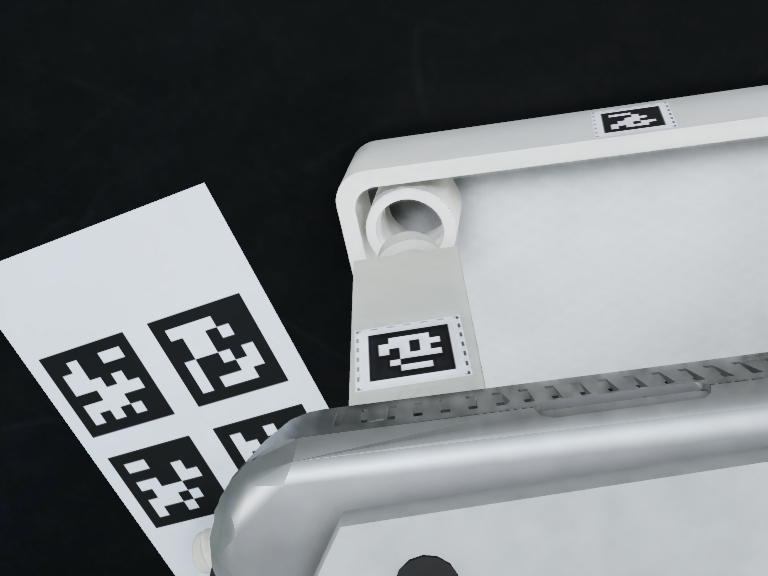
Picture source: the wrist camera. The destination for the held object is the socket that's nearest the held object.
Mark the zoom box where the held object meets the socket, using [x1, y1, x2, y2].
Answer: [230, 120, 570, 460]
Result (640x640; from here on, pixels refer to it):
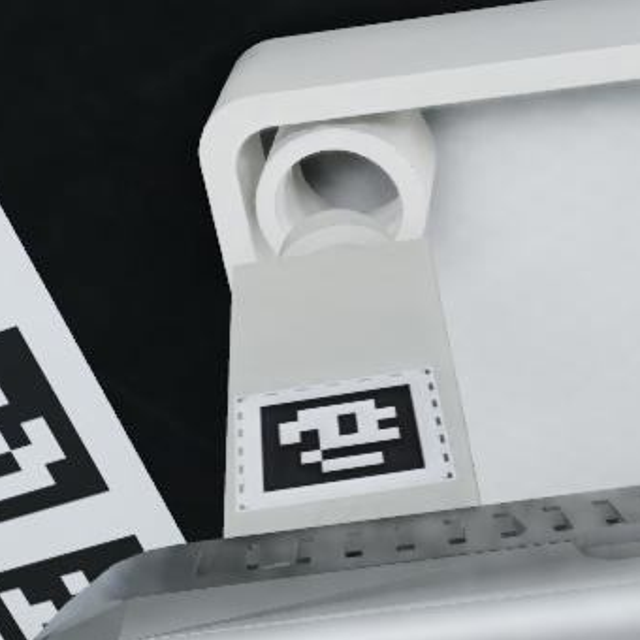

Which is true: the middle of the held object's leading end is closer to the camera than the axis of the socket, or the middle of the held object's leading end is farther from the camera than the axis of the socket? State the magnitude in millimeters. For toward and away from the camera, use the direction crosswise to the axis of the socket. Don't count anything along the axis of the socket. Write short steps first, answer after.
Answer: Leading end at (337, 260), socket at (338, 208)
Gap along the axis ≈ 36.4 mm
Pushed straight in, it lands at (360, 171)
Its miss has a component of 41.8 px closer to the camera
Scale that way ≈ 4.79 px/mm
Offset = 41.8 / 4.79 = 8.7 mm
=> 8.7 mm closer

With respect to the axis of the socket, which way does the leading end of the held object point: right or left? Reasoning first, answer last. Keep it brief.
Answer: Leading end at (337, 260)
50 mm back along its center line: (351, 418)
If it were straight, that would be at (295, 421)
The difference has a component of 52.5 px right
At about 7.0 px/mm, that's 52.5 / 7.0 = 7.5 mm
Its back end leans asin(7.5 / 50) = 9° that way, so its leading end points left
=> left

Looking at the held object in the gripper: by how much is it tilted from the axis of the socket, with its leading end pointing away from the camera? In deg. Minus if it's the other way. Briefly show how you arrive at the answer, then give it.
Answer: Leading end at (337, 260)
50 mm back along its center line: (351, 418)
If it were straight, that would be at (295, 421)
The difference has a component of 14.2 px closer to the camera
At about 5.84 px/mm, that's 14.2 / 5.84 = 2.4 mm
Its back end leans asin(2.4 / 50) = 3° that way, so its leading end points farther from the camera
=> 3
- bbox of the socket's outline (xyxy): [274, 149, 402, 264]
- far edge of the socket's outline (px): (323, 263)
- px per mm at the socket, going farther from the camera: 4.7
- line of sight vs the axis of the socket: 27 degrees
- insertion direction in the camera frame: [0.14, -0.49, 0.86]
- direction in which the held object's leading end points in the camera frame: [-0.01, -0.48, 0.88]
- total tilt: 9 degrees
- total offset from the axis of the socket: 9.0 mm
